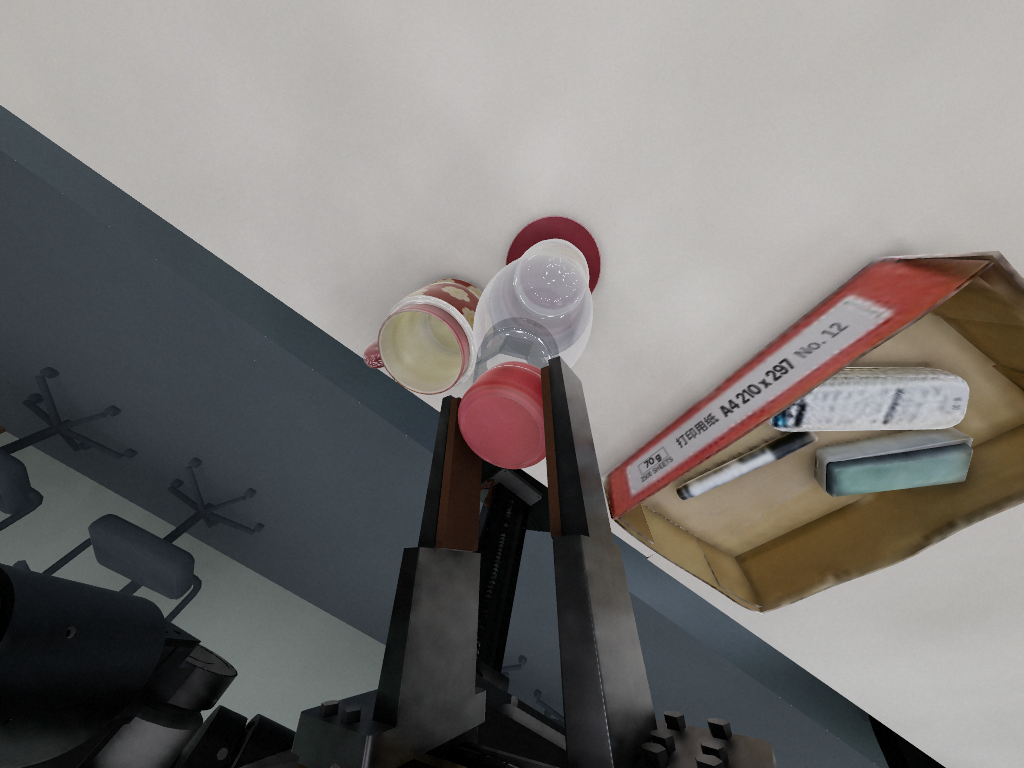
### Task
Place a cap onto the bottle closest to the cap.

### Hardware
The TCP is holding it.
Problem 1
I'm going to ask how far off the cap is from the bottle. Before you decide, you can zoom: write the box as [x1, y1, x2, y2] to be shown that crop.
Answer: [430, 290, 630, 490]
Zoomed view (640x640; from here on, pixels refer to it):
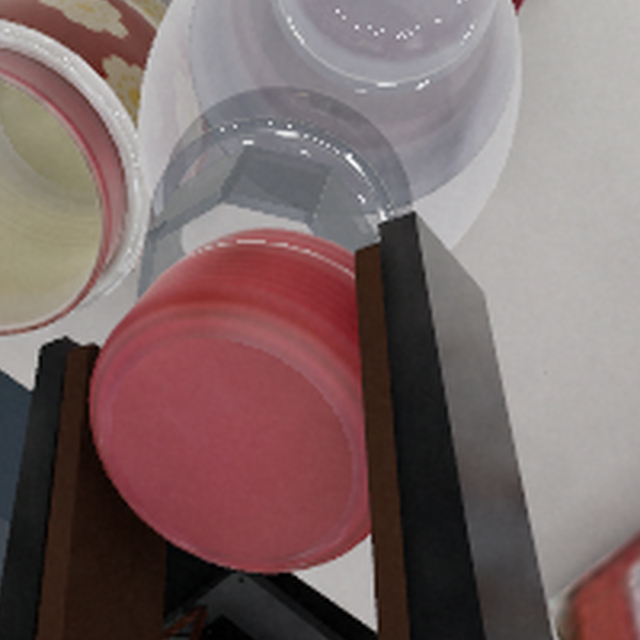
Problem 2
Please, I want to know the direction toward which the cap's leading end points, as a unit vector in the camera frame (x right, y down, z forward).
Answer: [0.31, -0.41, 0.85]
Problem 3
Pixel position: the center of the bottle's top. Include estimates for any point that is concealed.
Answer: (246, 302)
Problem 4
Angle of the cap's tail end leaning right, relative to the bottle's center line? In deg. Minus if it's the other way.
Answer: -8
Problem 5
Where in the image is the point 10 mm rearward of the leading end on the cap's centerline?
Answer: (255, 409)
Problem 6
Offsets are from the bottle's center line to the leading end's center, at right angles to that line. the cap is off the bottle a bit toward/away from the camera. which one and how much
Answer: away, 2.1 mm
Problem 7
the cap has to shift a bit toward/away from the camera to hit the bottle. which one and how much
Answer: toward, 2.1 mm
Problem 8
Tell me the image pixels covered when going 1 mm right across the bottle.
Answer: 8.9
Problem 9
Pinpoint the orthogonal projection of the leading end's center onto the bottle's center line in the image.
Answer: (236, 326)
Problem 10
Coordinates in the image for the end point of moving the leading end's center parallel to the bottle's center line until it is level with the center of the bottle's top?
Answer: (293, 337)
